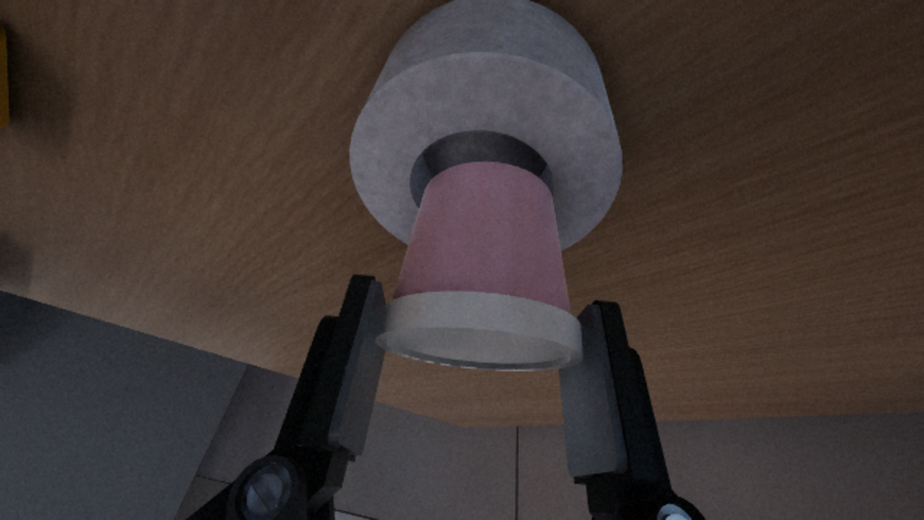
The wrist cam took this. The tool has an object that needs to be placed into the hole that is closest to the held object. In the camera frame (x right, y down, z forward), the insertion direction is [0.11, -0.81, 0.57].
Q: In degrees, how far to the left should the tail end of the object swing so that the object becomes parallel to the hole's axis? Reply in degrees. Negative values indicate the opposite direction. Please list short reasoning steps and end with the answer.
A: Leading end at (486, 206)
50 mm back along its center line: (476, 354)
If it were straight, that would be at (474, 345)
The difference has a component of 3.4 px to the right
At about 3.73 px/mm, that's 3.4 / 3.73 = 0.9 mm
Its tail end leans asin(0.9 / 50) = 1° that way, so its leading end points to the left
Answer: 1
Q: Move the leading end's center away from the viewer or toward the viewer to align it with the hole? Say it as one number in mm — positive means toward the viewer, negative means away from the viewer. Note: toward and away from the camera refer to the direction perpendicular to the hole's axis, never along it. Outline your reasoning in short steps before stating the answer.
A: Leading end at (486, 206), hole at (480, 194)
Gap along the axis ≈ 4.8 mm
Pushed straight in, it lands at (487, 196)
Its miss has a component of 1.9 px away from the viewer
Scale that way ≈ 2.09 px/mm
Offset = 1.9 / 2.09 = 0.9 mm
Answer: 0.9
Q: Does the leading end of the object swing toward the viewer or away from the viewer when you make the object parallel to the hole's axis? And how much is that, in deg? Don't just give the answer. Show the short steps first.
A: Leading end at (486, 206)
50 mm back along its center line: (476, 354)
If it were straight, that would be at (474, 345)
The difference has a component of 10.6 px away from the viewer
At about 1.33 px/mm, that's 10.6 / 1.33 = 8.0 mm
Its tail end leans asin(8.0 / 50) = 9° that way, so its leading end points toward the viewer
Answer: 9° away
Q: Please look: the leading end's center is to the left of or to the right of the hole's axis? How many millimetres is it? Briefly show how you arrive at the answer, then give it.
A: Leading end at (486, 206), hole at (480, 194)
Gap along the axis ≈ 4.8 mm
Pushed straight in, it lands at (487, 196)
Its miss has a component of 7.6 px to the right
Scale that way ≈ 2.84 px/mm
Offset = 7.6 / 2.84 = 2.7 mm
Answer: 2.7 mm right
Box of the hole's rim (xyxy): [409, 130, 554, 239]
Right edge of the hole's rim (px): (552, 200)
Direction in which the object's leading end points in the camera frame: [0.09, -0.90, 0.44]
